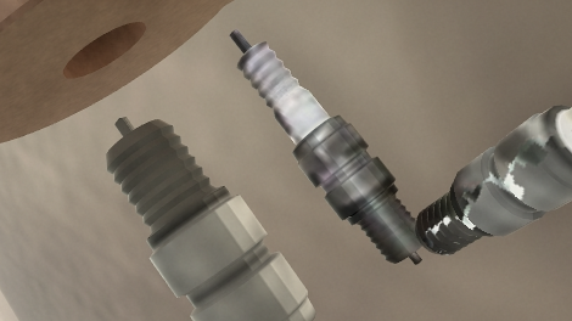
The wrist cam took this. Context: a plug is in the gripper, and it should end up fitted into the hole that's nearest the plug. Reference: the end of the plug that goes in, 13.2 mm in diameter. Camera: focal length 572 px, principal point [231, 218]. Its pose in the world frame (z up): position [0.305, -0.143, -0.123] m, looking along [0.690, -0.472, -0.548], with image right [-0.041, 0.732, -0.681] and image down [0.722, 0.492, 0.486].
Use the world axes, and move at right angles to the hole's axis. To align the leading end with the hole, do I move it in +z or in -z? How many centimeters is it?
-z, 0.1 cm
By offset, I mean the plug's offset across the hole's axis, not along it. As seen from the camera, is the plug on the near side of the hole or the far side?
far
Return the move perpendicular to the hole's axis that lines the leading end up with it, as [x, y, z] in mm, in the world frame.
[-4.4, 3.6, -1.4]
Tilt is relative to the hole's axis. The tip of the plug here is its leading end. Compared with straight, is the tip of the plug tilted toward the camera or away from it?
The tip is tilted 5° away from the camera.
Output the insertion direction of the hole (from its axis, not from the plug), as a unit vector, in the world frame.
[-0.64, -0.77, 0.00]
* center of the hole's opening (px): [105, 51]
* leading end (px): [118, 118]
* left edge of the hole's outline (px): [63, 76]
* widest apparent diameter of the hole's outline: 97 px
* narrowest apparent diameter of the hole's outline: 28 px
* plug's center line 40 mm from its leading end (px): [257, 314]
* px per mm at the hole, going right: 6.3
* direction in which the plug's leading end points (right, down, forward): [-0.58, -0.82, 0.00]
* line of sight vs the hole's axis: 74°
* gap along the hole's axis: 0.9 cm
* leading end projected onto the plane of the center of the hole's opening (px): [87, 70]
